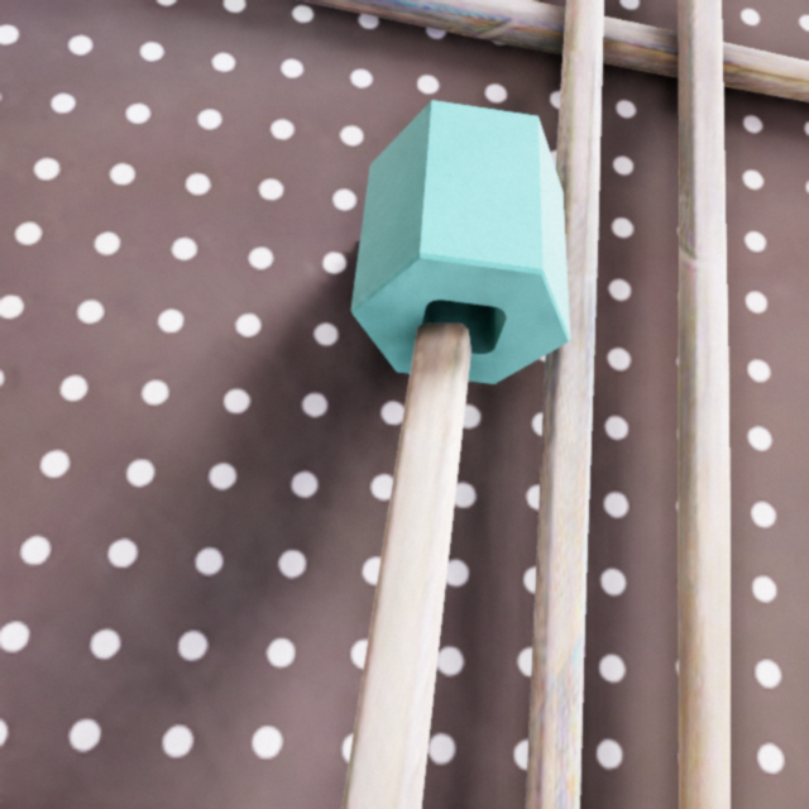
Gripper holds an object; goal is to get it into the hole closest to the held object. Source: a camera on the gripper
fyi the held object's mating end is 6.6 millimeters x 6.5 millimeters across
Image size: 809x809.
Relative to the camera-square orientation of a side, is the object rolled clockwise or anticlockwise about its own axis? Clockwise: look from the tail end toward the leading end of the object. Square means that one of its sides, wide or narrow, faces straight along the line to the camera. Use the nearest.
anticlockwise
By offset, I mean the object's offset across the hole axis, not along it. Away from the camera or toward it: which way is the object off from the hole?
away
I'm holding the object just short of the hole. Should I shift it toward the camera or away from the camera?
I should shift it toward the camera.
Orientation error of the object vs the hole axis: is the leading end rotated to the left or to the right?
right
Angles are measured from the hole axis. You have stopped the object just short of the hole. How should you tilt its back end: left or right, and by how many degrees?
Right, 3°
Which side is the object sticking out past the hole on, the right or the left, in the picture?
left
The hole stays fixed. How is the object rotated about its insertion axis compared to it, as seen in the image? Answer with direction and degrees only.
counterclockwise 16 degrees
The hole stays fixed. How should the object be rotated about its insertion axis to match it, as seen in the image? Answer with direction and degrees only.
clockwise 16 degrees
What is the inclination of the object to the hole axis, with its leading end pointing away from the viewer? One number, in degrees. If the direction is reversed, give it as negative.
3
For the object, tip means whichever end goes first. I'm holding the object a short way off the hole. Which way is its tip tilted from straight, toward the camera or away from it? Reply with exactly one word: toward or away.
away
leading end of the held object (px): (444, 337)
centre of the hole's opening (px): (461, 328)
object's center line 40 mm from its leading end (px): (405, 659)
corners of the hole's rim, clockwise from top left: (428, 297), (510, 308), (491, 355), (416, 346)
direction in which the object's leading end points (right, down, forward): [0.12, -0.83, 0.55]
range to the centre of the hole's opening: 9.5 cm
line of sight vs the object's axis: 51 degrees
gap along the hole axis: 0 mm
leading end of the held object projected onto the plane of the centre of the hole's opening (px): (444, 335)
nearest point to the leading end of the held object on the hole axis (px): (461, 330)
